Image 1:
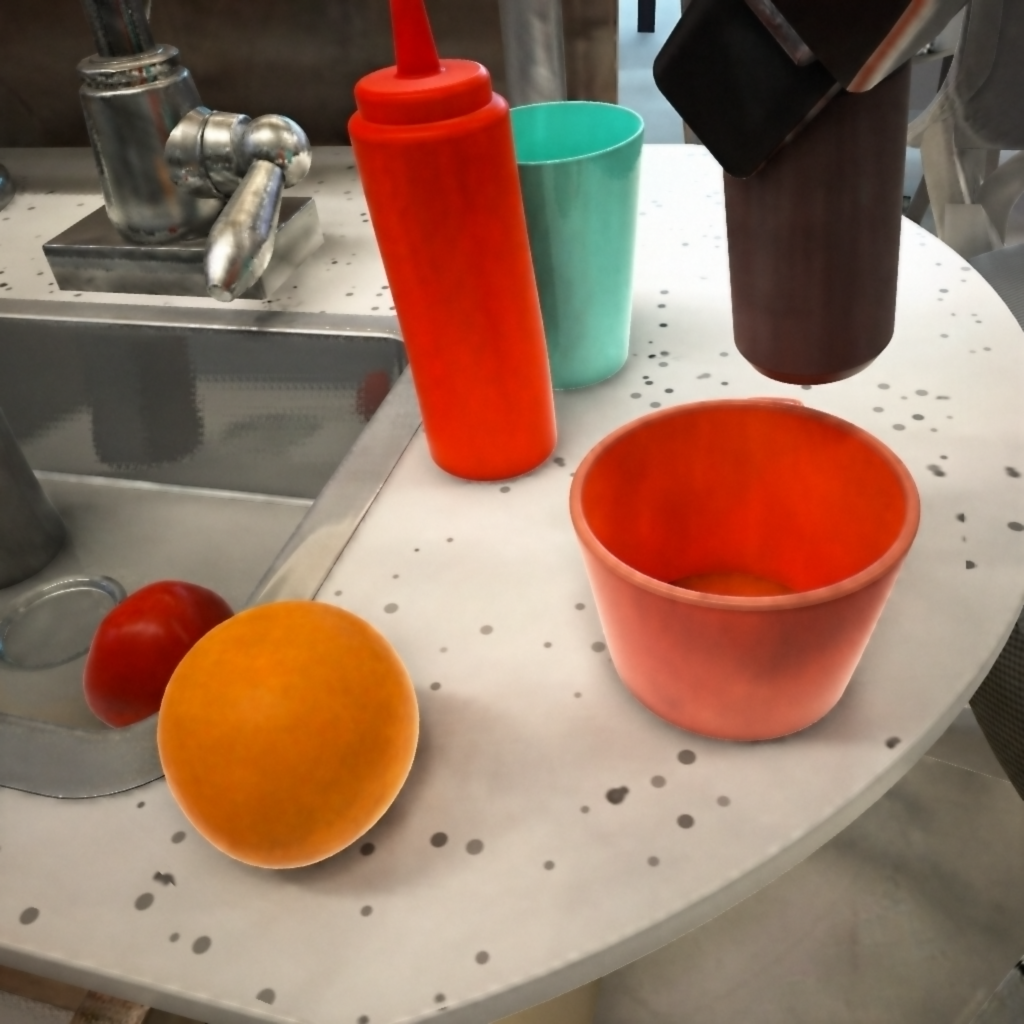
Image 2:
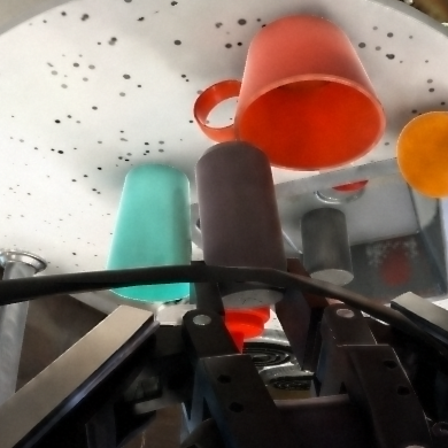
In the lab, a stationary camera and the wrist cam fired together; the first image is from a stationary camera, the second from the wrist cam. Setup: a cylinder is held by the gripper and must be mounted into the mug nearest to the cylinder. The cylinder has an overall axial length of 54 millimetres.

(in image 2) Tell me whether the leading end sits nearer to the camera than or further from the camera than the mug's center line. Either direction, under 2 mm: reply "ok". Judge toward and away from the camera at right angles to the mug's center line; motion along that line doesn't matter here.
ok
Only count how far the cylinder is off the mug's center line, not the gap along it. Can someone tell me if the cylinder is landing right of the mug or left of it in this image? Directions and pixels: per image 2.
It's landing left of it.
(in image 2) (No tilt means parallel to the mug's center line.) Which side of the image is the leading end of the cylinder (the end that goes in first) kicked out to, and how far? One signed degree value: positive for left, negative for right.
7°
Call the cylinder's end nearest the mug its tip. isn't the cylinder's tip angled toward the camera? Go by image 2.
yes
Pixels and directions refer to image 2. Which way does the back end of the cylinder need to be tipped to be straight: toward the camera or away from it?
The back end needs to be tipped toward the camera.
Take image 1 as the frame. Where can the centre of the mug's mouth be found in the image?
(737, 489)
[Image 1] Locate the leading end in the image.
(812, 348)
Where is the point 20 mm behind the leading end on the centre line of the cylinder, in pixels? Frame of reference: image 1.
(812, 248)
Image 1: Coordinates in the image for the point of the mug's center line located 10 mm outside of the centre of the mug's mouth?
(741, 441)
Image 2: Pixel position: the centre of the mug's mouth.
(310, 129)
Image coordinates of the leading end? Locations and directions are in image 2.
(231, 158)
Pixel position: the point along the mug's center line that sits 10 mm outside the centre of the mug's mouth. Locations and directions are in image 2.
(312, 150)
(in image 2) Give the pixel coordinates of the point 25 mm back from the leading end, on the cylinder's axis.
(239, 219)
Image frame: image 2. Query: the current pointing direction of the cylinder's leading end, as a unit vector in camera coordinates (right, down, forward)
[-0.04, -0.92, 0.38]
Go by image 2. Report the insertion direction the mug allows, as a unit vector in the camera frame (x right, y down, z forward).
[0.09, -0.91, 0.41]
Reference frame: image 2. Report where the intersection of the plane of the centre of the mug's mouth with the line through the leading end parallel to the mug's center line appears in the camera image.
(230, 132)
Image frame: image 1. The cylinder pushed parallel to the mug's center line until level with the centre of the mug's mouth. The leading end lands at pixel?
(805, 403)
